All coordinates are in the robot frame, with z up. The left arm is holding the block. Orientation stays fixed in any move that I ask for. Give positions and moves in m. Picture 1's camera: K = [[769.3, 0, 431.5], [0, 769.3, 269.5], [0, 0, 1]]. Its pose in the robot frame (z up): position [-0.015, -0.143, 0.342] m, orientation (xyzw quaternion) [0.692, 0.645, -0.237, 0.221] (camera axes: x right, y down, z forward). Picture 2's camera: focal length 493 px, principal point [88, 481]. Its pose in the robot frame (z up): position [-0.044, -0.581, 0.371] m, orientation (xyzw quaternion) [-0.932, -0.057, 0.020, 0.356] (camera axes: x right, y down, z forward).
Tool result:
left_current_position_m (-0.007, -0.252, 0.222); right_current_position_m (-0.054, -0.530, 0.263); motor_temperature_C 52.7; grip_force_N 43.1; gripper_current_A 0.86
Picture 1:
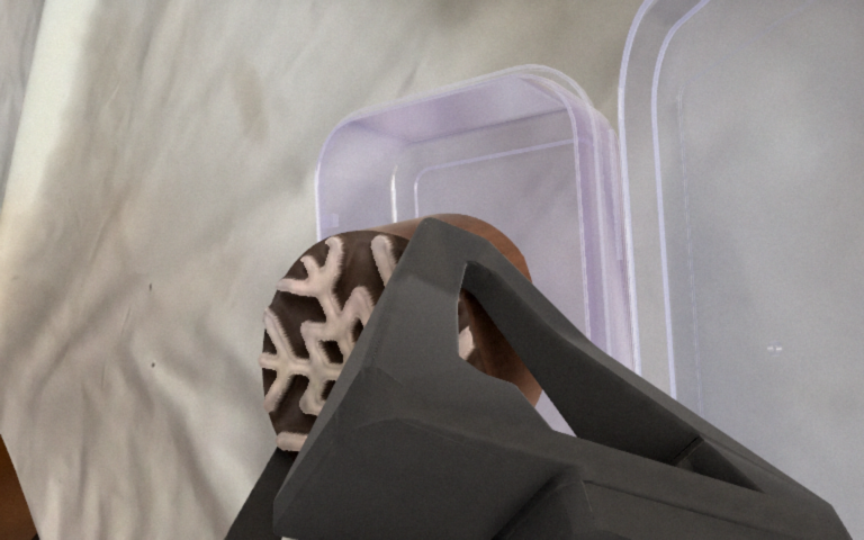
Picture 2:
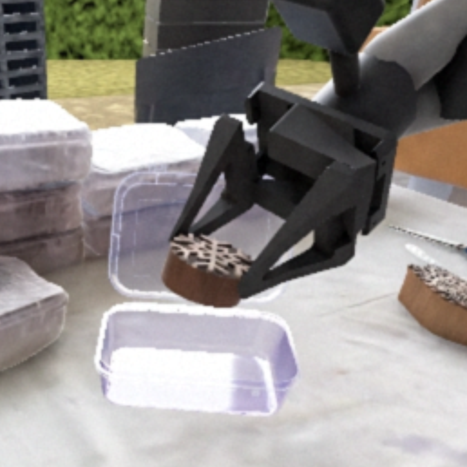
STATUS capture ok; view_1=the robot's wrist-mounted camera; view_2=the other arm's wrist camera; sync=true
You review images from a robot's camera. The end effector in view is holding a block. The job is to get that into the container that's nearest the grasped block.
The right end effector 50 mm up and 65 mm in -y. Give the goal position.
(-0.054, -0.595, 0.313)
